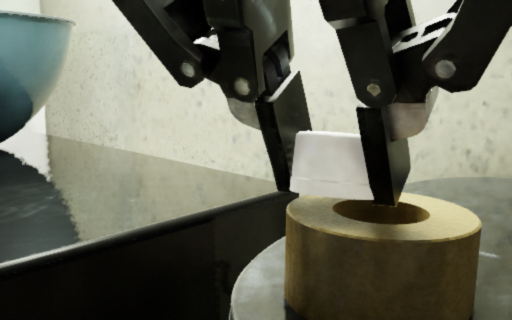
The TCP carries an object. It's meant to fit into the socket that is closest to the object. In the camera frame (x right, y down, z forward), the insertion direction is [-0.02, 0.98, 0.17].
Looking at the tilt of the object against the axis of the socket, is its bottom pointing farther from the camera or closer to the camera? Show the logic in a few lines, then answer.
Bottom at (333, 194)
10 mm back along its center line: (336, 164)
If it were straight, that would be at (335, 164)
The difference has a component of 1.0 px farther from the camera
At about 0.56 px/mm, that's 1.0 / 0.56 = 1.8 mm
Its upper end leans asin(1.8 / 10) = 10° that way, so its bottom points closer to the camera
Answer: Closer
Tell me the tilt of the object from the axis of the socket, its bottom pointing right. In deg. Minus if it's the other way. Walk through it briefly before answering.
Bottom at (333, 194)
10 mm back along its center line: (336, 164)
If it were straight, that would be at (335, 164)
The difference has a component of 1.2 px right
At about 3.08 px/mm, that's 1.2 / 3.08 = 0.4 mm
Its upper end leans asin(0.4 / 10) = 2° that way, so its bottom points left
Answer: -2
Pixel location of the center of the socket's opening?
(380, 210)
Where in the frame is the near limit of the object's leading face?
(331, 197)
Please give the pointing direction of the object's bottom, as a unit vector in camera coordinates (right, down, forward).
[-0.09, 1.00, 0.01]
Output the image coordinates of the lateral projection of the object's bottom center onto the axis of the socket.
(381, 197)
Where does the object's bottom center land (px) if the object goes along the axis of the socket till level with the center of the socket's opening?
(333, 207)
